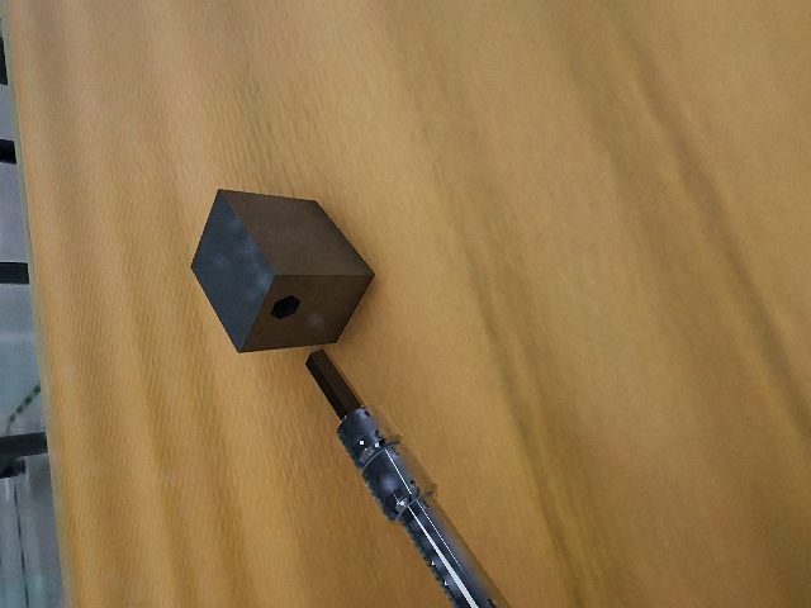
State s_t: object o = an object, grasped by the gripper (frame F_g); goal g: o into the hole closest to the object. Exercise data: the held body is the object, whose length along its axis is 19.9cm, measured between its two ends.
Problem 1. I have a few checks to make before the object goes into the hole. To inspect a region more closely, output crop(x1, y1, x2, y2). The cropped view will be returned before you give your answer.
crop(180, 230, 400, 450)
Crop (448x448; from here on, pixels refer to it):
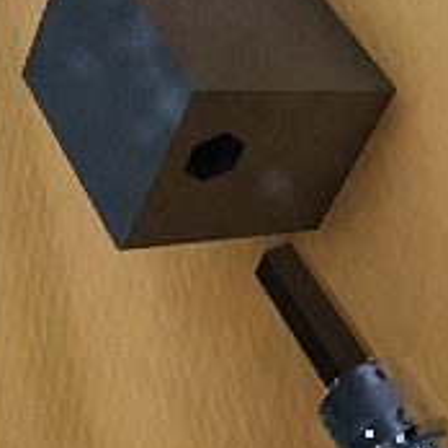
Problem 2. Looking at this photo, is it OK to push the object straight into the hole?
Not yet. Tilt the object's back end 4.4° away from the viewer, pivoting on its leading end. Move the object 2 mm away from the viewer. Then slide it straight in.
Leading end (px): [276, 257]
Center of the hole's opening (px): [214, 157]
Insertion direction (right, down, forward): [-0.55, -0.67, 0.50]
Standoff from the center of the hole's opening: 20 mm
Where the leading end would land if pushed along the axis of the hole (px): [207, 150]
